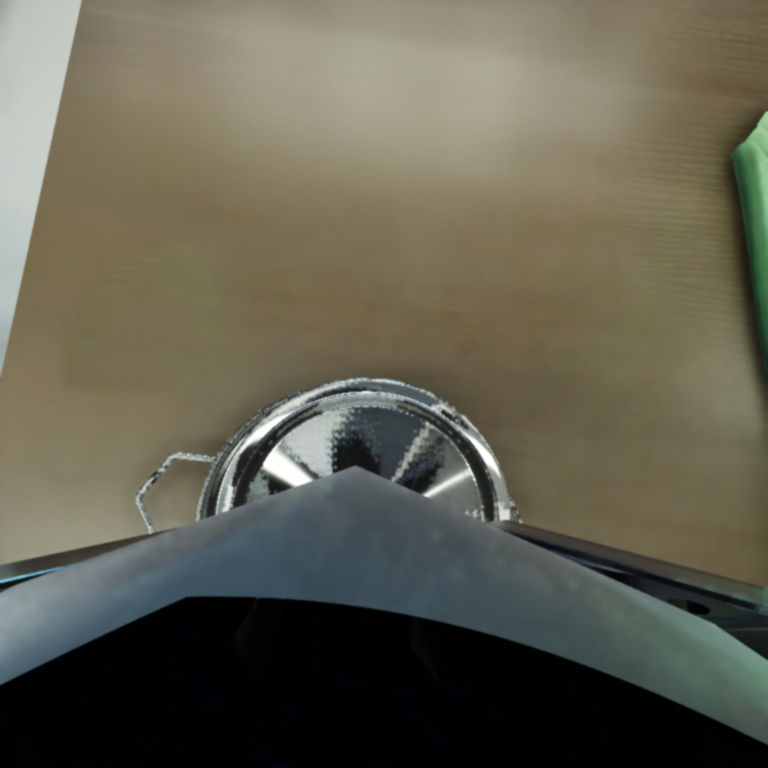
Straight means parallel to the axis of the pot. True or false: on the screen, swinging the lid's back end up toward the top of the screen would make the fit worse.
False
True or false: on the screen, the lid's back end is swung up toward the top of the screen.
False
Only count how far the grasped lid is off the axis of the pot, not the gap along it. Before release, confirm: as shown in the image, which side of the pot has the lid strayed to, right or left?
Right
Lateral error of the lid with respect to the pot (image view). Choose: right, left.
Right
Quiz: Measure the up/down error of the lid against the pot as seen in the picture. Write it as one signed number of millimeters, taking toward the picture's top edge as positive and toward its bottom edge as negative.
+0.7 mm
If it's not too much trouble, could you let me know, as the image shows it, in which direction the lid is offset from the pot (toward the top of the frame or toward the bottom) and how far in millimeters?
Toward the top of the frame, 0.7 mm
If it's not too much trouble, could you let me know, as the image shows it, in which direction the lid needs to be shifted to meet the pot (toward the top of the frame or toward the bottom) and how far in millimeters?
Toward the bottom of the frame, 0.7 mm
